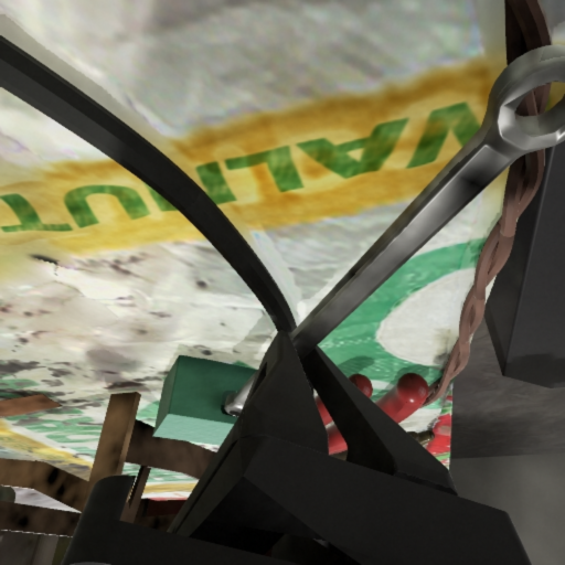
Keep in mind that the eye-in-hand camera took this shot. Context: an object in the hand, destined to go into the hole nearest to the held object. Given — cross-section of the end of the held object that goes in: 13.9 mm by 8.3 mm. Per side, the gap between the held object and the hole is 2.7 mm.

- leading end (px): (234, 409)
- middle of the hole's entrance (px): (239, 404)
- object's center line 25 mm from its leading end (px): (251, 392)
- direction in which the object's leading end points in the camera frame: [-0.41, 0.54, 0.73]
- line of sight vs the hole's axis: 26.0°
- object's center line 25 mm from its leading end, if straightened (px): (251, 393)
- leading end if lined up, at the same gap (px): (240, 402)
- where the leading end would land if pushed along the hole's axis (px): (232, 410)
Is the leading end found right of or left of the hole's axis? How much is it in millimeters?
left, 3.1 mm
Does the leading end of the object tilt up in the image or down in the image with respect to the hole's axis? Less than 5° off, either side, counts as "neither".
neither
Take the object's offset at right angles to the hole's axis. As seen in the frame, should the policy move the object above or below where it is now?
Above
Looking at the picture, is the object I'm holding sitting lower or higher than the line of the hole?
lower
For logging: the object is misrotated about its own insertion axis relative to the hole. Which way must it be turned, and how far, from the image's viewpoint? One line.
counterclockwise 9.5 degrees
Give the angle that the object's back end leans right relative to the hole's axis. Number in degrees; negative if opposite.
-0.1
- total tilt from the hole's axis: 1.1°
